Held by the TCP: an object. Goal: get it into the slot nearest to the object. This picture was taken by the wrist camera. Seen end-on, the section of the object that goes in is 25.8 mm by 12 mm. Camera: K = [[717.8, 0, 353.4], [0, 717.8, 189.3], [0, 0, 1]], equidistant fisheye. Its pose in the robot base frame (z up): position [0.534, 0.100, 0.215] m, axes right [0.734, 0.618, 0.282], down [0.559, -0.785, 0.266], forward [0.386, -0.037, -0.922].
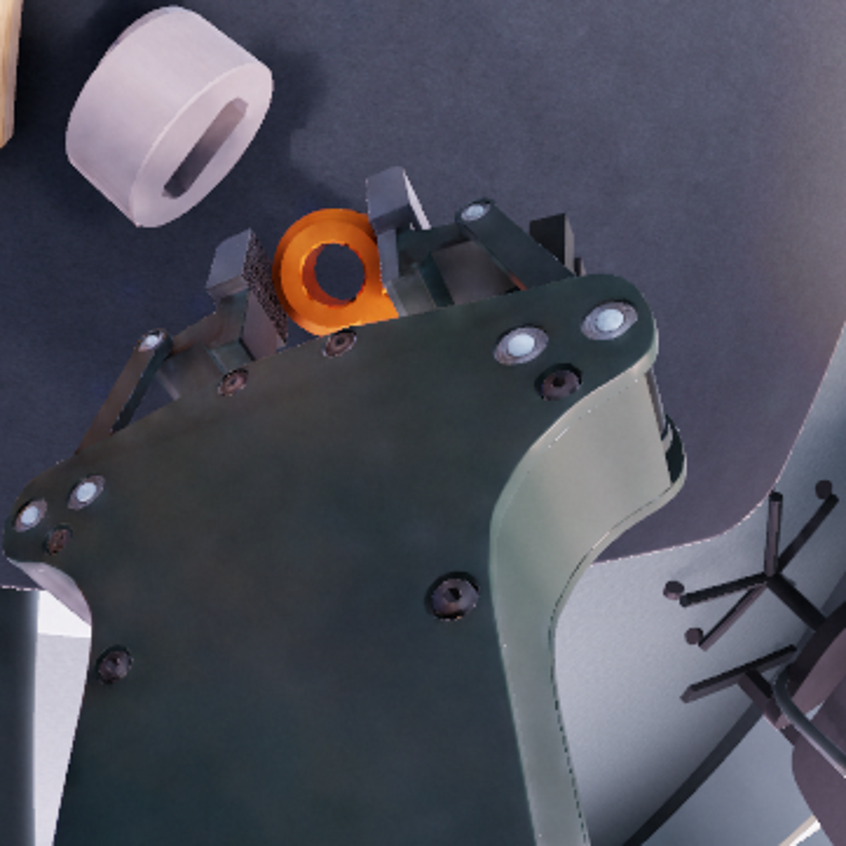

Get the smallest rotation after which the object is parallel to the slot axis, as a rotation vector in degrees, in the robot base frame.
[0, -1, -1]
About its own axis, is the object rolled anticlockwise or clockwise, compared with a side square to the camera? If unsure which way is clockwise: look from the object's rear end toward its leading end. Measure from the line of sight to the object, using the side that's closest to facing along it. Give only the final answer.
Anticlockwise
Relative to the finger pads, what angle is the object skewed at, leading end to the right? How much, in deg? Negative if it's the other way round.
-30
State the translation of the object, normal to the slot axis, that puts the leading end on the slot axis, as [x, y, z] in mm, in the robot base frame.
[0.7, 2.1, -1.2]
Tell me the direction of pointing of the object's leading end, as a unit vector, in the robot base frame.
[-0.85, -0.01, -0.53]
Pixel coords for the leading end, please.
(289, 233)
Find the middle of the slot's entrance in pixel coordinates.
(205, 149)
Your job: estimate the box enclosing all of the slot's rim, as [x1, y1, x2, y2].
[162, 97, 248, 198]
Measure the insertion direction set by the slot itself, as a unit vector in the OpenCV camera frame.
[-0.77, -0.61, 0.17]
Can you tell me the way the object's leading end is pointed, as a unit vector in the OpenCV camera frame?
[-0.78, -0.60, 0.16]
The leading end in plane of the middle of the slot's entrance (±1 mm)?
No
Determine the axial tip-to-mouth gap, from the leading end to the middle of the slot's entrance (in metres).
0.0265
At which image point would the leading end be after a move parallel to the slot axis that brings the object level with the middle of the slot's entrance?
(197, 156)
